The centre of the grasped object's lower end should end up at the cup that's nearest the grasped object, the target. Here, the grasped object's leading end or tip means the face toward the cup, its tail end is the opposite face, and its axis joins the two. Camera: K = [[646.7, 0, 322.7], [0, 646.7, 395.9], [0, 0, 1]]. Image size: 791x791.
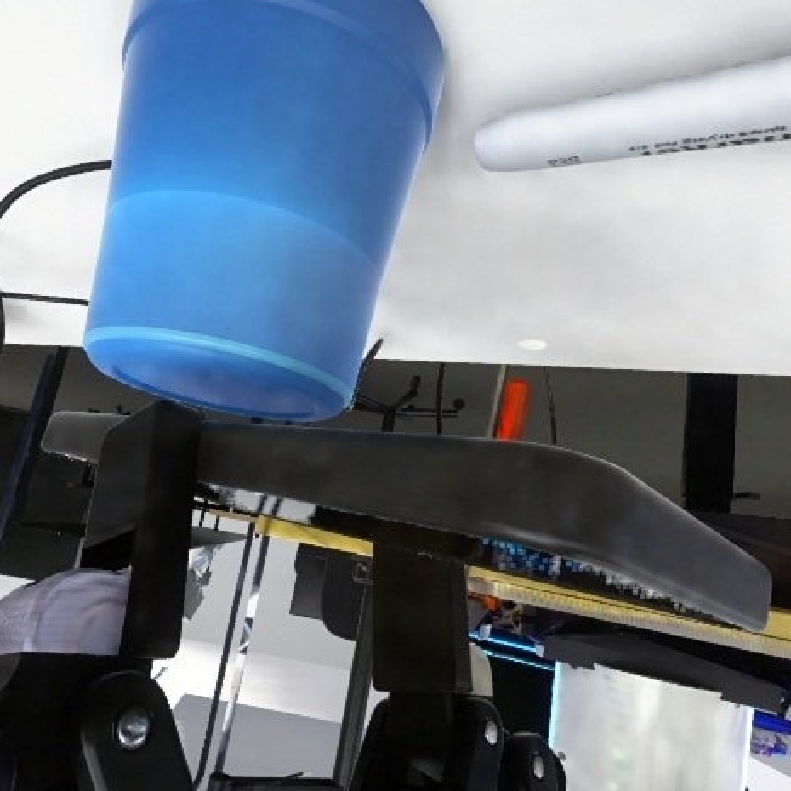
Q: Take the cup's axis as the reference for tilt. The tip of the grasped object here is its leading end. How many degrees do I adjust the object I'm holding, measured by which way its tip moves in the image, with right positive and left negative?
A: -5°
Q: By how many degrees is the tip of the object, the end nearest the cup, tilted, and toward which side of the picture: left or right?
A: 5° to the right
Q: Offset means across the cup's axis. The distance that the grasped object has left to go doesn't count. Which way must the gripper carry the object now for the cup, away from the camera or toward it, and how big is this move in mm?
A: Away from the camera, 13 mm.
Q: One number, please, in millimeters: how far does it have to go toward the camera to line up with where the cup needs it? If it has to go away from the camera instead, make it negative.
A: -13 mm
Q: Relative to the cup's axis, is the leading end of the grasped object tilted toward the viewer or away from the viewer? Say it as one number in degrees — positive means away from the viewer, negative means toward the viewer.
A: 1
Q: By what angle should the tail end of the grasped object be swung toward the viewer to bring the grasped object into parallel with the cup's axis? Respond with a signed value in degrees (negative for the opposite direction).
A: -1
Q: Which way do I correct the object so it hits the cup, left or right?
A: left
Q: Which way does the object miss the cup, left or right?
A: right
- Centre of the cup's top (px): (216, 392)
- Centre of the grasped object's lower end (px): (329, 470)
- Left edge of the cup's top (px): (90, 367)
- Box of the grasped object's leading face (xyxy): [43, 407, 785, 571]
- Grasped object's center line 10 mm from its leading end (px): (316, 521)
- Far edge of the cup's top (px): (222, 413)
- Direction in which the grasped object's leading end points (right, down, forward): [0.26, -0.94, 0.23]
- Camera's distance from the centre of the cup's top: 14.2 cm
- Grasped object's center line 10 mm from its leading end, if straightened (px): (320, 522)
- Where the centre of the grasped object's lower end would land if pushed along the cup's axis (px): (341, 405)
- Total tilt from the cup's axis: 5 degrees
